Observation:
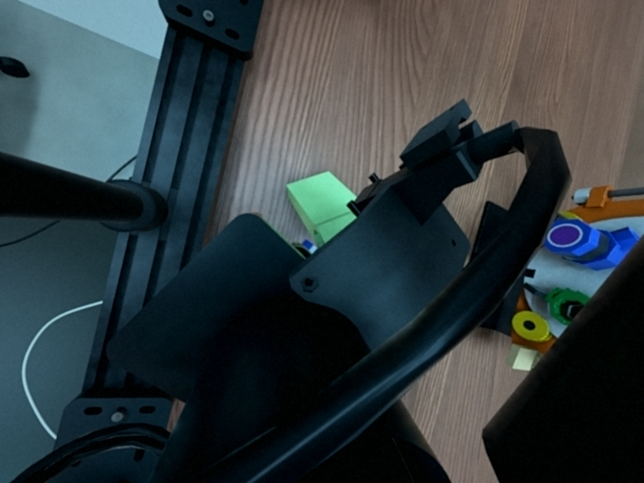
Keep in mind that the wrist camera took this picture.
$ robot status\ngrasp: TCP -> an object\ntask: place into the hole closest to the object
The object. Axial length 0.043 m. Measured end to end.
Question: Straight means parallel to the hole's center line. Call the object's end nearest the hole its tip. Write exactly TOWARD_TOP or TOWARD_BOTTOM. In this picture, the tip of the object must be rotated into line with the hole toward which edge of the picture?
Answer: TOWARD_BOTTOM

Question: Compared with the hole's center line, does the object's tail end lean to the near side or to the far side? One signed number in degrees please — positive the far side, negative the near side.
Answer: +4

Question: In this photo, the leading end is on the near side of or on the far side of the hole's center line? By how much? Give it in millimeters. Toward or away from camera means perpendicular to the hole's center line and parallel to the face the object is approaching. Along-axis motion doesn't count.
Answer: Unclear from this view: probably between 3.0 mm to the near side and 12.0 mm to the far side. I'd look again from closer, or from another side.
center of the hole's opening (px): [318, 239]
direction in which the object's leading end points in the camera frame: [0.65, -0.74, 0.17]
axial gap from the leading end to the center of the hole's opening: 5.4 mm
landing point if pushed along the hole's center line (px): [318, 243]
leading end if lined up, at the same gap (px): [312, 241]
